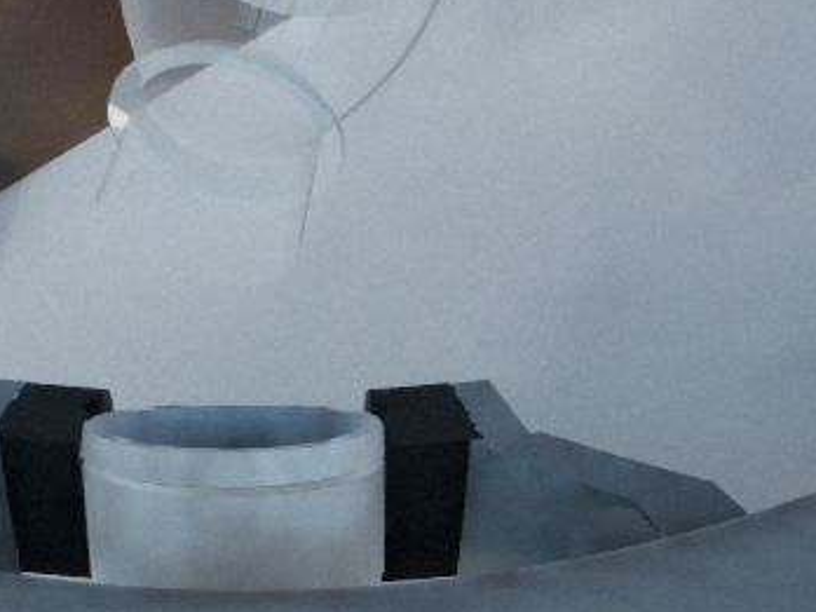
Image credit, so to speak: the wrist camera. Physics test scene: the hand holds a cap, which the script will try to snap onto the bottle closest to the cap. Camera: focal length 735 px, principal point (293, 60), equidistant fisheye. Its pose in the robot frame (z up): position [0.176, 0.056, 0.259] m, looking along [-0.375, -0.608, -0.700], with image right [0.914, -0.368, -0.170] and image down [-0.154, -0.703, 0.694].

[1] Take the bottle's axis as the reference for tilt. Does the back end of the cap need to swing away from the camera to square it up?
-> No
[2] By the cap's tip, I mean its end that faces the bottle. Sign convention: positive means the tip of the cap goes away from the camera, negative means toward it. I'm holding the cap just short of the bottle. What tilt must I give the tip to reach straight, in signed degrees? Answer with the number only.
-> 25
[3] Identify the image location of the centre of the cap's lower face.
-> (232, 423)
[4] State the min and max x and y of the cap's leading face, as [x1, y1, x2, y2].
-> [81, 403, 384, 453]
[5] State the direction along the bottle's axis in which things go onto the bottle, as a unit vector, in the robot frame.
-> [0.00, 0.00, -1.00]
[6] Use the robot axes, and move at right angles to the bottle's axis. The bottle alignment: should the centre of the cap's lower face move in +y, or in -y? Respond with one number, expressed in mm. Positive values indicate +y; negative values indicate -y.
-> +2
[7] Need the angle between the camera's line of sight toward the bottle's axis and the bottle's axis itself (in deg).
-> 53°
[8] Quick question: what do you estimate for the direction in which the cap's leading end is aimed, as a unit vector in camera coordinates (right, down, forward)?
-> [-0.02, -0.95, 0.32]
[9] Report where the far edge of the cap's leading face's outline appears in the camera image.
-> (215, 403)
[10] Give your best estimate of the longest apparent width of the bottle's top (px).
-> 242 px
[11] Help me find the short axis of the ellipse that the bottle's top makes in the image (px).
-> 145 px
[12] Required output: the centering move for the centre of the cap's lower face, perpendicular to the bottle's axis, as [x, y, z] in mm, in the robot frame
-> [-10.1, 1.8, 0.0]
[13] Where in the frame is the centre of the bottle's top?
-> (221, 144)
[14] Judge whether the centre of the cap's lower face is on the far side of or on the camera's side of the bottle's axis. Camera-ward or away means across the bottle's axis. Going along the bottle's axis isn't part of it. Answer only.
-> Camera's side
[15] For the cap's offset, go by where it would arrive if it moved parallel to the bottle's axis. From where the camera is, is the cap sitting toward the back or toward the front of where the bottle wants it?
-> front
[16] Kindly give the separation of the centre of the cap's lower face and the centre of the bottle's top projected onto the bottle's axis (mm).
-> 38 mm
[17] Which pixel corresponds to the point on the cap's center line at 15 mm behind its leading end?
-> (236, 555)
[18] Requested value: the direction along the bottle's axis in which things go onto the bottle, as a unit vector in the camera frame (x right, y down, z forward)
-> [0.17, -0.69, 0.70]
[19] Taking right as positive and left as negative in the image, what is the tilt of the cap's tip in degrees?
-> -15°
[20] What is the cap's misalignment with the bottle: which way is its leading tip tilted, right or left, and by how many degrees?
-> Left, 15 degrees
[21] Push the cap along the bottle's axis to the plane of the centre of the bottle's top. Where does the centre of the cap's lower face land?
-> (294, 144)
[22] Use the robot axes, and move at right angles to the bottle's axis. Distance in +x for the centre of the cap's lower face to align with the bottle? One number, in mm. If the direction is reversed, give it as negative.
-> -10
